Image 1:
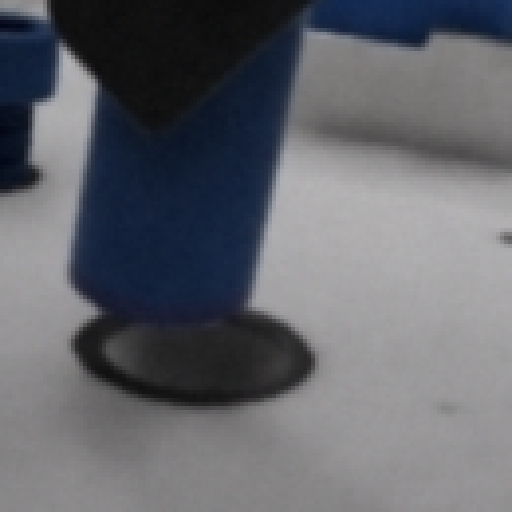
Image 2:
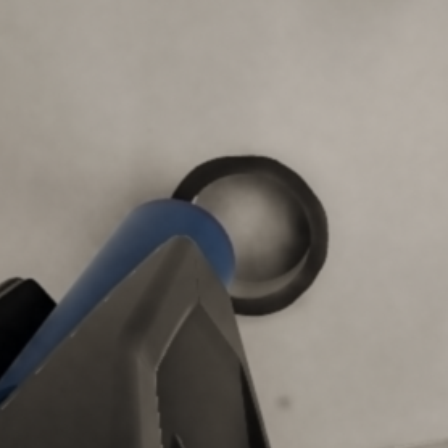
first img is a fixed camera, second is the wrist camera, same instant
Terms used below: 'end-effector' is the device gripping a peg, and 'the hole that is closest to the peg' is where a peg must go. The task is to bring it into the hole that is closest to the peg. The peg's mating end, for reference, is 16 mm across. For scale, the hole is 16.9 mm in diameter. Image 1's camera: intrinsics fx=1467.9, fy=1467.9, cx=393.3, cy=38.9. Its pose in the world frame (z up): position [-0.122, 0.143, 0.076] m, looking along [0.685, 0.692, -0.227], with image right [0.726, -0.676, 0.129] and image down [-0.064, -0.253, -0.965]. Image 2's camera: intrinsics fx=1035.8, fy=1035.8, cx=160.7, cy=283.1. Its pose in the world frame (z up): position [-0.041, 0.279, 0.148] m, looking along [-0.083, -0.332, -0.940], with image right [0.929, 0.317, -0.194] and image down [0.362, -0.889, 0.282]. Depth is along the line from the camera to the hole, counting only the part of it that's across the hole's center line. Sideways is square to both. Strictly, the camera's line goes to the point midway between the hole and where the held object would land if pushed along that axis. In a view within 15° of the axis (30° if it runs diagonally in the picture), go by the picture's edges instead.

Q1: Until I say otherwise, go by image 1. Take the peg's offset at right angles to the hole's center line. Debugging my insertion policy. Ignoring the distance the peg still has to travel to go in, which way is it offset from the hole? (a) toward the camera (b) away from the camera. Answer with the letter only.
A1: a

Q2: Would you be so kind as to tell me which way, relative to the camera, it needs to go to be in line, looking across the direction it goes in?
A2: Away from the camera

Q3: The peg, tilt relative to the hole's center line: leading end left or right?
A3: Left

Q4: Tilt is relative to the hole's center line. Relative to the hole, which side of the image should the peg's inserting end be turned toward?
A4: Right

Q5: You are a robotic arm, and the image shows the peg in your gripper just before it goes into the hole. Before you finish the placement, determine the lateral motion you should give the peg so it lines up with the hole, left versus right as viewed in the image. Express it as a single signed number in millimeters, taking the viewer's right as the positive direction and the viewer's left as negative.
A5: +3.8 mm

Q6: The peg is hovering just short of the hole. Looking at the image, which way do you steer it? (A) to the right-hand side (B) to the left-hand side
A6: A

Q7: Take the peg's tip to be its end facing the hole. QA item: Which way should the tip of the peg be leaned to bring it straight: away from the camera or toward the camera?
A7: The tip should be leaned 4° toward the camera.
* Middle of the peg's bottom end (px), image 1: [160, 284]
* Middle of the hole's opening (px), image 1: [196, 348]
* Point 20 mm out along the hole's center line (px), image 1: [218, 144]
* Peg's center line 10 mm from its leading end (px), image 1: [178, 179]
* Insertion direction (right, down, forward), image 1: [-0.13, 0.97, 0.23]
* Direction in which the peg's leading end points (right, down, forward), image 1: [-0.20, 0.94, 0.29]
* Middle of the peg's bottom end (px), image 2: [173, 258]
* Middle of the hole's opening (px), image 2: [245, 237]
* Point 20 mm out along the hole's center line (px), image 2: [225, 279]
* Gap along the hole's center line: 9.2 mm
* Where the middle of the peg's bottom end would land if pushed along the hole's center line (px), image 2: [185, 240]
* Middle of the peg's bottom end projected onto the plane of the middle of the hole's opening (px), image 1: [150, 381]
